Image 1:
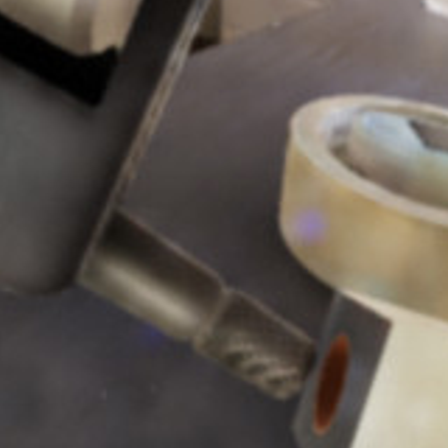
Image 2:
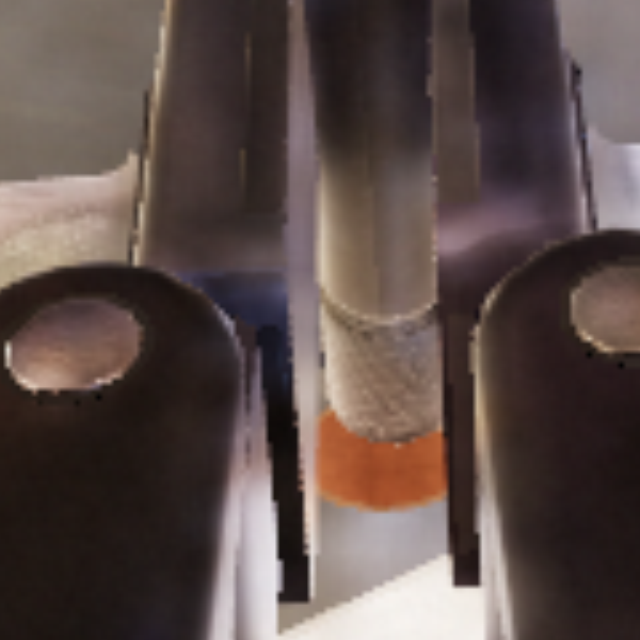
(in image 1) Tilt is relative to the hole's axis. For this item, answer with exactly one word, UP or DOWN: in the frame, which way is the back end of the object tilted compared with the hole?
UP
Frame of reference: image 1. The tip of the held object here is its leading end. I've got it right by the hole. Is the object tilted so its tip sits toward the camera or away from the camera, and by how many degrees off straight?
Tip away from the camera, 14.2°
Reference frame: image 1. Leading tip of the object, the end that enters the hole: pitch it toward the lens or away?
Toward the lens
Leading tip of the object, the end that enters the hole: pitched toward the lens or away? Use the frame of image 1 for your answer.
Away
